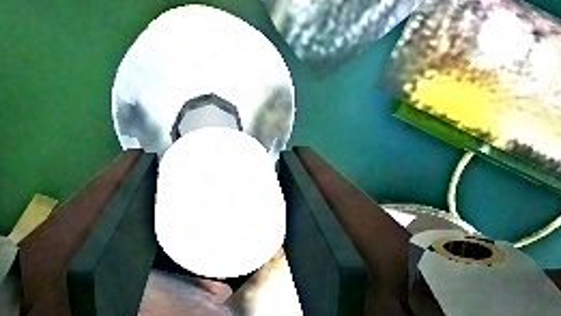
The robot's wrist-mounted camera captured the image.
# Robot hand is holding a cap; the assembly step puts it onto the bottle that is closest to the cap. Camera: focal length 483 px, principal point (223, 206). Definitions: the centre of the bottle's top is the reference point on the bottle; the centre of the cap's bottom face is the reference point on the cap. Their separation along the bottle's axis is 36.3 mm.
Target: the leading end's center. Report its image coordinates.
(216, 182)
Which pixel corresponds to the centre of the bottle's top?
(207, 138)
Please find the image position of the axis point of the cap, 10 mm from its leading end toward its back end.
(217, 204)
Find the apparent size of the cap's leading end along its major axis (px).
118
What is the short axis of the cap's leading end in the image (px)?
102
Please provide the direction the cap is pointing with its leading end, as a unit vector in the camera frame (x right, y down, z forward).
[-0.02, -0.54, 0.84]
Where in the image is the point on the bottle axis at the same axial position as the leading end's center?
(206, 171)
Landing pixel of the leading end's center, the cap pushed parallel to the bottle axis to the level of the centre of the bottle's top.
(215, 146)
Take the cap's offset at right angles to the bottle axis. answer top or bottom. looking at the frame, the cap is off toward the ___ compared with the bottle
bottom
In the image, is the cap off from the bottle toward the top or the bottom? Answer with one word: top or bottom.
bottom
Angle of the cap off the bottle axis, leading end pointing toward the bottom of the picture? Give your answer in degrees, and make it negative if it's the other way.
-12
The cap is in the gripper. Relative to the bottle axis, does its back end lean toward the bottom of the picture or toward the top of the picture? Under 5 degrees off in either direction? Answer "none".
down
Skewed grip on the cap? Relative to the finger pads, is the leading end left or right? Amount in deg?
1 degree left
